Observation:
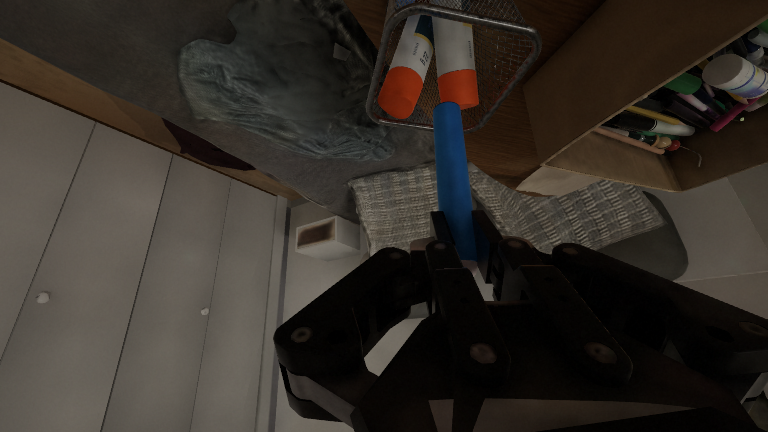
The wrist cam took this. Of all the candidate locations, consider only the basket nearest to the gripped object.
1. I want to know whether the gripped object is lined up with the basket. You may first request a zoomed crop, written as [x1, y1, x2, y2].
[290, 0, 650, 360]
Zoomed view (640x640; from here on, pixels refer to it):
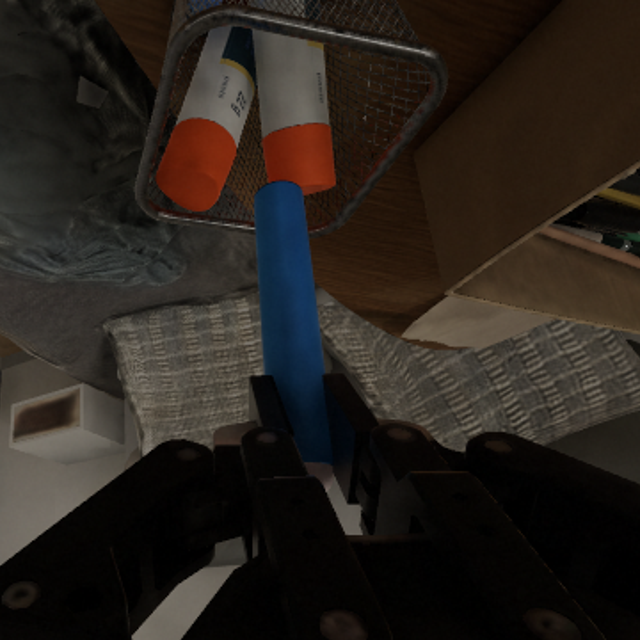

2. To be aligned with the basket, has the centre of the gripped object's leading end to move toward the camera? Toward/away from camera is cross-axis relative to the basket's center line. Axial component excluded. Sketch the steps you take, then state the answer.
Leading end at [278, 197], basket at [273, 153]
Gap along the axis ≈ 28.5 mm
Pushed straight in, it lands at [271, 135]
Its miss has a component of 17.3 px toward the camera
Scale that way ≈ 1.97 px/mm
Offset = 17.3 / 1.97 = 8.8 mm
Answer: No

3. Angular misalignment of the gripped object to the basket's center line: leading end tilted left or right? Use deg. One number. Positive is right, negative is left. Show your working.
Leading end at [278, 197]
50 mm back along its center line: [289, 322]
If it were straight, that would be at [291, 324]
The difference has a component of 1.6 px left
At about 3.23 px/mm, that's 1.6 / 3.23 = 0.5 mm
Its tail end leans asin(0.5 / 50) = 1° that way, so its leading end points right
Answer: 1

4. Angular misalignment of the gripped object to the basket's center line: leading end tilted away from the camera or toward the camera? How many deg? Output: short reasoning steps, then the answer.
If it were straight, the gripped object would be seen about 51° from end-on
It's seen about 49° from end-on
Its tail end leans 51 - 49 = 2° toward the camera, so its leading end points away from the camera
Answer: Away, 2°
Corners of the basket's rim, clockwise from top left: [189, 17], [454, 70], [325, 237], [140, 214]
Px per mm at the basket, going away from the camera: 1.9
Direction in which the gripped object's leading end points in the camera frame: [0.00, -0.92, 0.39]
